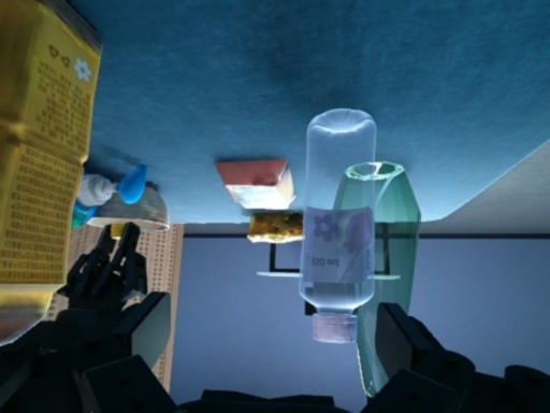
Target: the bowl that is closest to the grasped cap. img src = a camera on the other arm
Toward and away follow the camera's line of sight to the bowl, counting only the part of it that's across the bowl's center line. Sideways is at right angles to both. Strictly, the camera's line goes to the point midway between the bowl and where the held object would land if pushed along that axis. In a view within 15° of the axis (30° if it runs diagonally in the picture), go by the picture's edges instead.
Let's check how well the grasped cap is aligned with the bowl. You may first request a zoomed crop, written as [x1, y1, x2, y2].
[0, 130, 180, 310]
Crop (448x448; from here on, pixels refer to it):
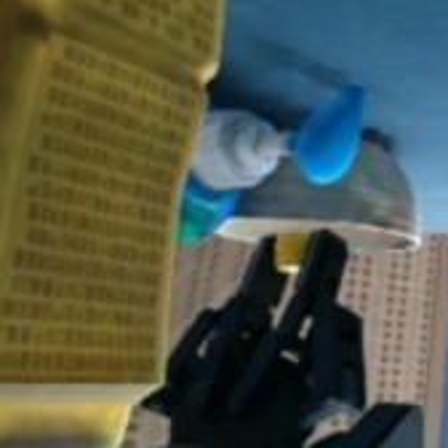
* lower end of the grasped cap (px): (307, 237)
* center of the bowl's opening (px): (316, 236)
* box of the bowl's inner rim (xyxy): [207, 218, 416, 251]
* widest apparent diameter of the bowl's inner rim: 209 px
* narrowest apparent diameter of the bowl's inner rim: 28 px
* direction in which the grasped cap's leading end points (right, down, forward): [-0.04, -0.97, 0.24]
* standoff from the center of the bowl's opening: 1.4 mm
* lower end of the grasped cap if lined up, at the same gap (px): (315, 239)
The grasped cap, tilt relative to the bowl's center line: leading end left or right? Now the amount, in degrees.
left, 3 degrees
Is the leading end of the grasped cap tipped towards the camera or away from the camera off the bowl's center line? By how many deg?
away, 3 degrees
